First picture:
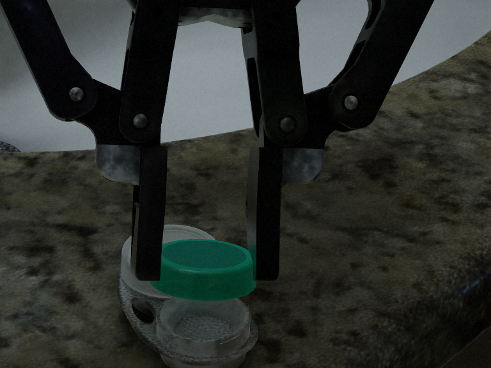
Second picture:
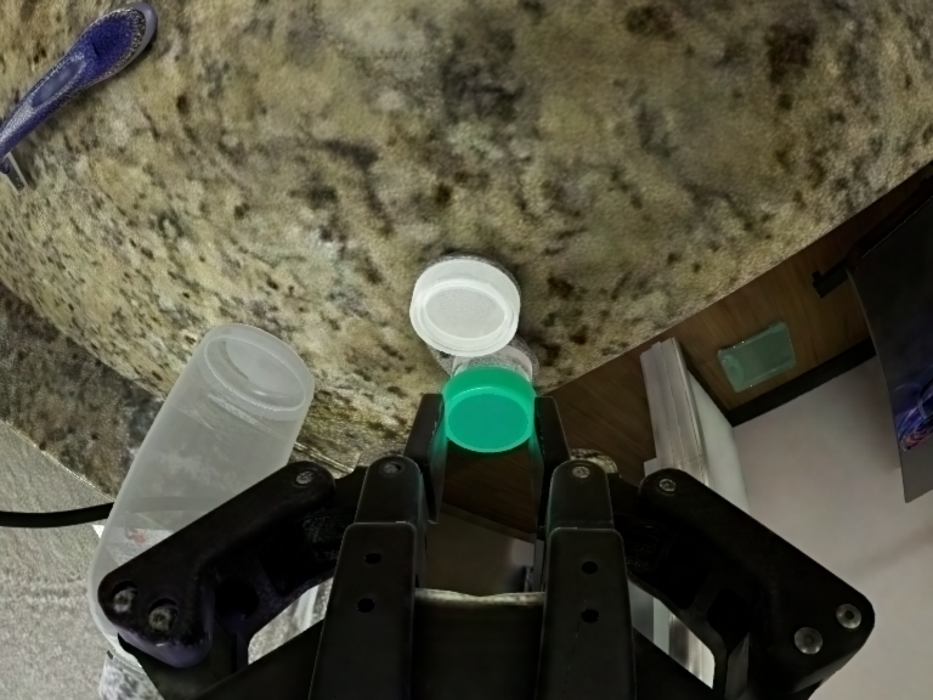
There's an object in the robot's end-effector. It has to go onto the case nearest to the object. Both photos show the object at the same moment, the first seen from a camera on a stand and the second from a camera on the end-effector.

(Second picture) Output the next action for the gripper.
Tilt the object's rear end 3 degrees to the left and 12 degrees away from the viewer, pivoting on its leading end. Shift the object 2 mm away from the viewer. Then slide it straight on.
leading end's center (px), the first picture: (202, 282)
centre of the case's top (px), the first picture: (203, 314)
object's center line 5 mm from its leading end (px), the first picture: (203, 266)
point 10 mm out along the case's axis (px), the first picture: (203, 285)
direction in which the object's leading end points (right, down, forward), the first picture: [-0.06, 0.96, 0.29]
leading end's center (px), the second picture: (488, 403)
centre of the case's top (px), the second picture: (491, 382)
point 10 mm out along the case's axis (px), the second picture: (488, 406)
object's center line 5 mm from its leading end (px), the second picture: (488, 414)
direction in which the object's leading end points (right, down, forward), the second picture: [0.06, -0.59, 0.80]
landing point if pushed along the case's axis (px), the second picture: (491, 378)
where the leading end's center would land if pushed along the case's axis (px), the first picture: (202, 311)
